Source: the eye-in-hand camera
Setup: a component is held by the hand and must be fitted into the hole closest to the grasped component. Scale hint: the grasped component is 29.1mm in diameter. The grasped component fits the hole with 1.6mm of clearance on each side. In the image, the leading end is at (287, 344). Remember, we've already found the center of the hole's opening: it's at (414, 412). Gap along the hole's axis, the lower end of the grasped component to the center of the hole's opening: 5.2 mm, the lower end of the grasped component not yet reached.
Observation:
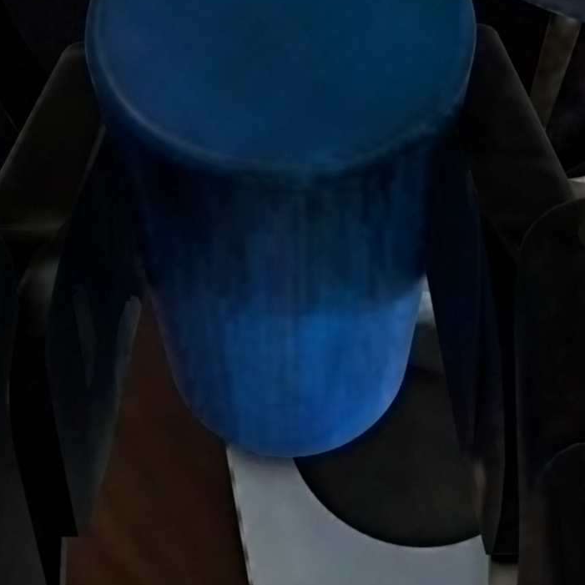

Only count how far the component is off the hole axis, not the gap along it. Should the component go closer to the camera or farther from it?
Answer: Closer

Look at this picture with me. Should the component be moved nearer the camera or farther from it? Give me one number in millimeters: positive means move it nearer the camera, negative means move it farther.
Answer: +3.6 mm

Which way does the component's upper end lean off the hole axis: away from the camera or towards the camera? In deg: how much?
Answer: 7° away

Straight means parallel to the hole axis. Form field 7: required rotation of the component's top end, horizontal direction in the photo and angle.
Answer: Right, 2°

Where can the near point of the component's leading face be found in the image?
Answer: (261, 457)

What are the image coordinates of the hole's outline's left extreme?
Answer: (286, 385)

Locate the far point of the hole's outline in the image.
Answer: (434, 291)

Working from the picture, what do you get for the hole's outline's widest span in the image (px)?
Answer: 269

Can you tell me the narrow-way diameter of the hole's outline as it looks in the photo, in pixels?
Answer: 251

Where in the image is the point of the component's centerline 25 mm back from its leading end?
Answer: (284, 244)

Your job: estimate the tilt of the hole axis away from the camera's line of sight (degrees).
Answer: 15

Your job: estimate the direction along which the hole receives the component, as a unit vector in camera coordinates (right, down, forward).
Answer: [0.05, 0.38, 0.92]

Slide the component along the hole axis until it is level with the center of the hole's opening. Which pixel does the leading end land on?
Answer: (287, 357)
